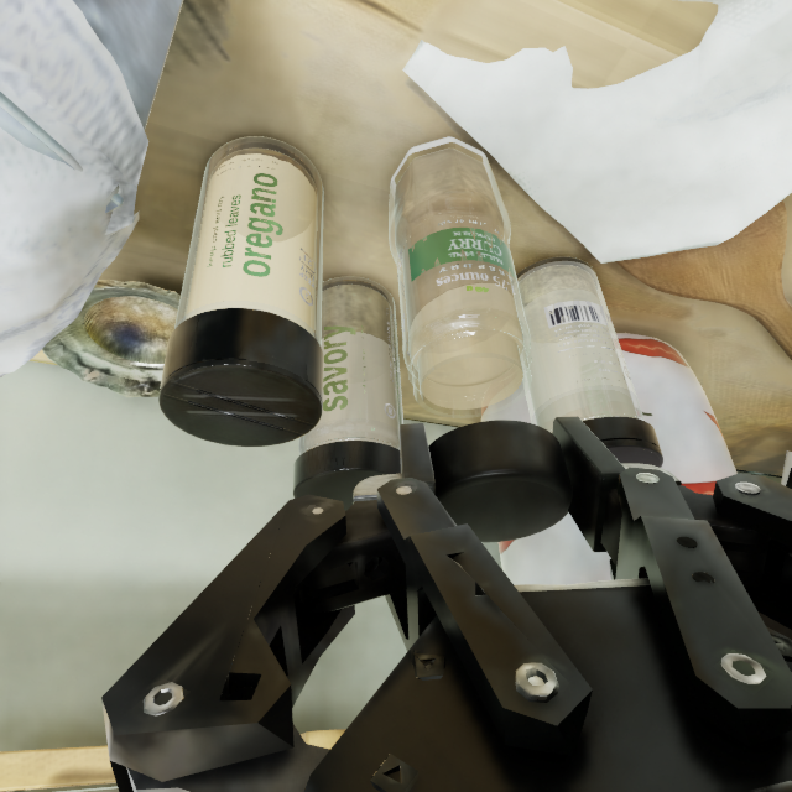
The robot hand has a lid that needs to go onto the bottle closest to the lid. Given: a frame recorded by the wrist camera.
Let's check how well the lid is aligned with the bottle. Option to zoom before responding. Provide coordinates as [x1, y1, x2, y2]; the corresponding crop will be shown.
[370, 300, 680, 610]
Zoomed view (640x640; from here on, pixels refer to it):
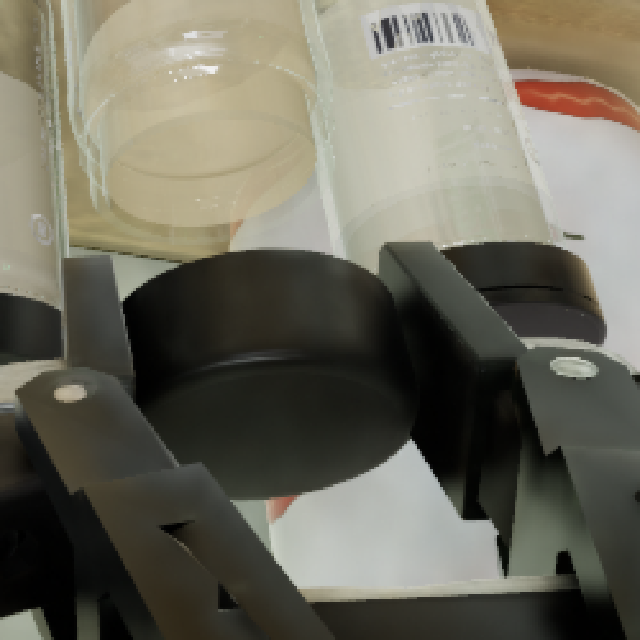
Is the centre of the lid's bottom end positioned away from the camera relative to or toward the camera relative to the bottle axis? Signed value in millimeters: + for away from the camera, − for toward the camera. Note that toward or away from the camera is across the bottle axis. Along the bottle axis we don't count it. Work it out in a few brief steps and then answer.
Leading end at (248, 331), bottle at (211, 183)
Gap along the axis ≈ 25.7 mm
Pushed straight on, it lands at (224, 180)
Its miss has a component of 1.0 px toward the camera
Scale that way ≈ 3.5 px/mm
Offset = 1.0 / 3.5 = 0.3 mm
=> -0.3
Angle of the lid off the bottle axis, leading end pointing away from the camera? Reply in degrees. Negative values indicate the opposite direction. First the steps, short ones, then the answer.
If it were straight, the lid would be seen about 65° from end-on
It's seen about 59° from end-on
Its rear end leans 65 - 59 = 6° toward the camera, so its leading end points away from the camera
=> 6
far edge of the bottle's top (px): (221, 242)
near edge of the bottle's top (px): (200, 112)
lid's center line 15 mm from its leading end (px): (263, 427)
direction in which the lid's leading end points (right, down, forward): [-0.03, -0.78, 0.62]
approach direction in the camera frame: [-0.06, -0.84, 0.54]
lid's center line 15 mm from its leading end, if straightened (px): (264, 432)
